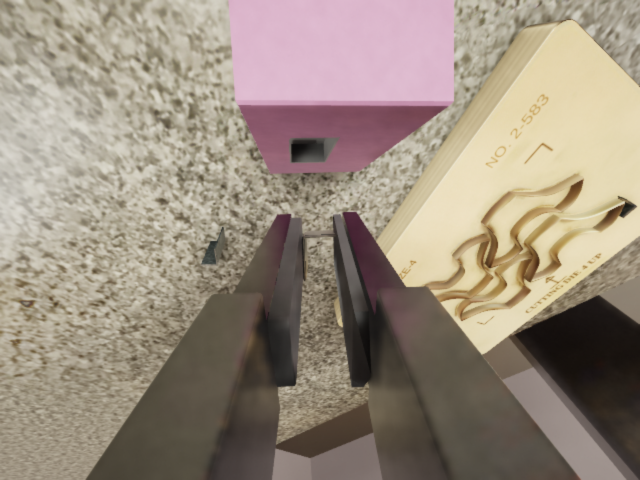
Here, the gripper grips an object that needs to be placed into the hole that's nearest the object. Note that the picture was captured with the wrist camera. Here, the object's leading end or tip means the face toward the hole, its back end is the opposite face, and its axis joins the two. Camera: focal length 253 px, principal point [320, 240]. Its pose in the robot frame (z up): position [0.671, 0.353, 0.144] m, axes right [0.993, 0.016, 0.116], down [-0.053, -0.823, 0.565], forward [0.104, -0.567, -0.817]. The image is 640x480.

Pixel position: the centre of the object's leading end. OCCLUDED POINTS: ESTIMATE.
[318, 232]
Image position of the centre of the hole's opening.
[310, 152]
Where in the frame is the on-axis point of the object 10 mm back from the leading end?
[319, 264]
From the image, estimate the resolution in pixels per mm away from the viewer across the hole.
0.8
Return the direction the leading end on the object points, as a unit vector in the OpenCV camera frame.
[-0.04, -1.00, -0.08]
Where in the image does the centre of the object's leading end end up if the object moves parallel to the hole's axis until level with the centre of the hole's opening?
[314, 142]
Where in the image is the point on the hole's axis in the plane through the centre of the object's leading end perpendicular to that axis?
[314, 230]
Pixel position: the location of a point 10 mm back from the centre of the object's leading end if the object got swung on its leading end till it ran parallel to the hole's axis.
[319, 264]
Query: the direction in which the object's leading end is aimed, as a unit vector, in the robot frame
[0.01, 0.87, -0.50]
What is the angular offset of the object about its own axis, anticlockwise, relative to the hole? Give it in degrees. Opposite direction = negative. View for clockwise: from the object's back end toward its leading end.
4
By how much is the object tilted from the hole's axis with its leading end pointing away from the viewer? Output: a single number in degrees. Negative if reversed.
0
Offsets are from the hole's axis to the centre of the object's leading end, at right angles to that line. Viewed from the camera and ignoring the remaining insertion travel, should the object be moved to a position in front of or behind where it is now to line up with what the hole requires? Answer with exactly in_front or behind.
behind
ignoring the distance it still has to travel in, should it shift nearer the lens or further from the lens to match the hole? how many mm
further from the lens, 11.6 mm
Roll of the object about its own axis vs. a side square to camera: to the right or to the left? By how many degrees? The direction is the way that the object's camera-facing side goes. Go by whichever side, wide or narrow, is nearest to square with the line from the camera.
1° right
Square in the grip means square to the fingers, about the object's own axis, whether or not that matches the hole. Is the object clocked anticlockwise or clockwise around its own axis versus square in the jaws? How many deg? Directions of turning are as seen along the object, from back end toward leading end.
1° clockwise
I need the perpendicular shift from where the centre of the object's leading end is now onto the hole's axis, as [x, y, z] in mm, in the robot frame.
[-0.3, -5.8, -10.1]
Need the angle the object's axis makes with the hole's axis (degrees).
0
